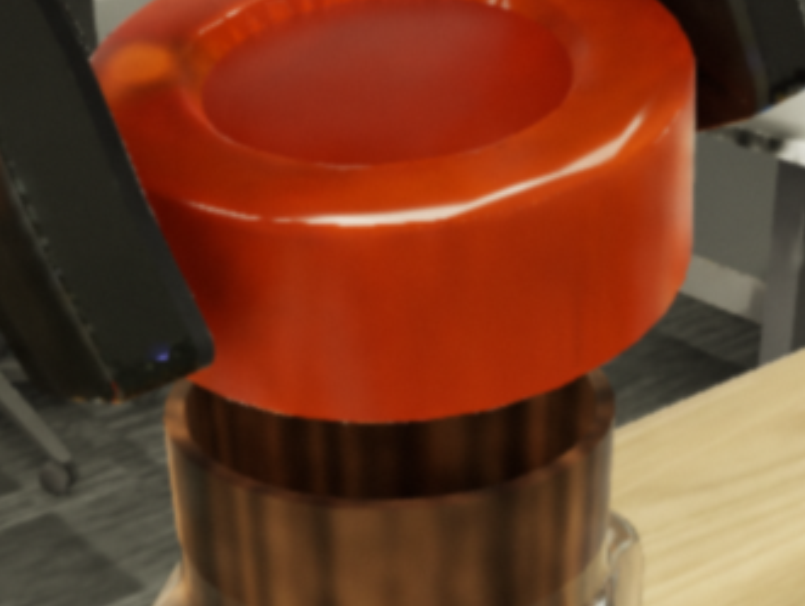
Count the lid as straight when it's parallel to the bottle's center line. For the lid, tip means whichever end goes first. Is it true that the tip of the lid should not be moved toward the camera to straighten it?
No

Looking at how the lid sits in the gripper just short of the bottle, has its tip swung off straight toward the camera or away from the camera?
Its tip has swung 12.9° away from the camera.

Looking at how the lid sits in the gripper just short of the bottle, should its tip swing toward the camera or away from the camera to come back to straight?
Its tip should swing 12.9° toward the camera.

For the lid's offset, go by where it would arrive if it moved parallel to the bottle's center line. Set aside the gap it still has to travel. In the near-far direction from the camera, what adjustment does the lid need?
Move it farther from the camera.

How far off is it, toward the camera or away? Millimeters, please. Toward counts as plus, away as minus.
+2.0 mm

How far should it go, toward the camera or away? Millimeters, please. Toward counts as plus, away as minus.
-2.0 mm

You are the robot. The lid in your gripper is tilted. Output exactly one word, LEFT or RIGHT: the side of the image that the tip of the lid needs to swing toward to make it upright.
LEFT

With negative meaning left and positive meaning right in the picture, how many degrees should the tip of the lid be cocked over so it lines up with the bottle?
-3.5°

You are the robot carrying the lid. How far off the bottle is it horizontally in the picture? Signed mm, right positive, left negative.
+1.5 mm

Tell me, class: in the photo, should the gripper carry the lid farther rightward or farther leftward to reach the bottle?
It should carry it farther leftward.

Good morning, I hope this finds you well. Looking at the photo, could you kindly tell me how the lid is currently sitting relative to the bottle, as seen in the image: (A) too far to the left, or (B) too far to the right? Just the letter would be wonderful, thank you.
B
